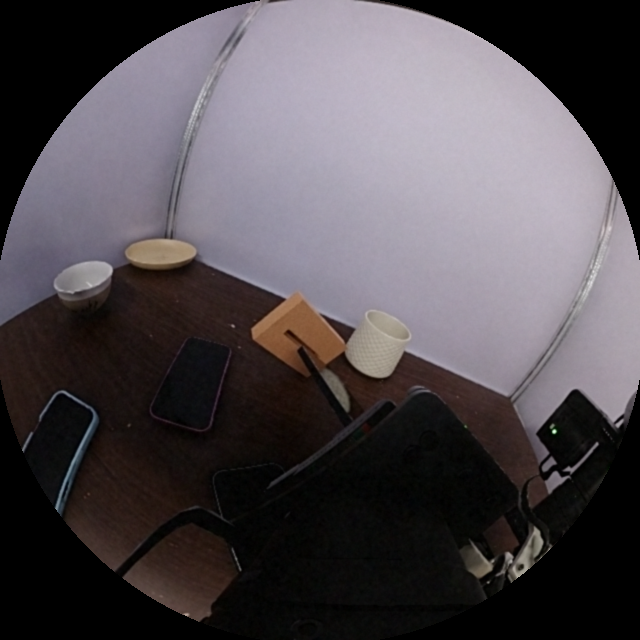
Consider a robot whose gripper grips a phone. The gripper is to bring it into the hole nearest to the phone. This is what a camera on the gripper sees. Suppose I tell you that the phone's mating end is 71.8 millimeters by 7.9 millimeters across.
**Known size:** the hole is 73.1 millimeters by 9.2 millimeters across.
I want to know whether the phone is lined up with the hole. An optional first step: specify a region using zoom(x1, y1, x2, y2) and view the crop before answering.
zoom(200, 290, 390, 480)
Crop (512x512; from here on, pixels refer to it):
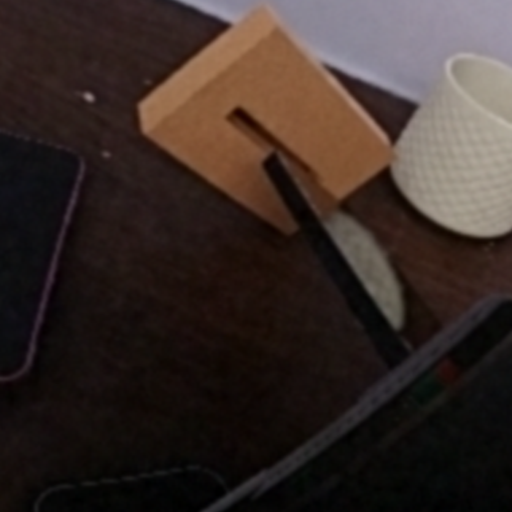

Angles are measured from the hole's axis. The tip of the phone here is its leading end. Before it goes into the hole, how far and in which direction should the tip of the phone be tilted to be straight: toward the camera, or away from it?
6.1° toward the camera

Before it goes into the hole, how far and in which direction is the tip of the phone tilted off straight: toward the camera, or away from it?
6.1° away from the camera

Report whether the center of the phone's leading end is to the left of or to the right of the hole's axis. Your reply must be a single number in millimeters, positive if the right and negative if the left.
6.9

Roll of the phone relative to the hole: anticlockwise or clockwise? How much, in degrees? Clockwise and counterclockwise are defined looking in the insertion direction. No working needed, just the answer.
anticlockwise, 1.6°

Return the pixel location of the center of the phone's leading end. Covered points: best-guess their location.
[310, 186]

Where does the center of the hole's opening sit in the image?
[278, 151]

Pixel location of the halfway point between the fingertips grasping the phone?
[450, 427]

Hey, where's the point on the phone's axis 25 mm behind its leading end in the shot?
[334, 221]

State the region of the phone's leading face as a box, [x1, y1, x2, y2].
[263, 148, 351, 219]

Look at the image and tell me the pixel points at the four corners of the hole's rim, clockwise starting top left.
[223, 117], [239, 105], [325, 180], [311, 190]

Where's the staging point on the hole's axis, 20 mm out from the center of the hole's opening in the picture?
[291, 180]

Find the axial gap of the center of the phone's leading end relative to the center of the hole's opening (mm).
28.5 mm
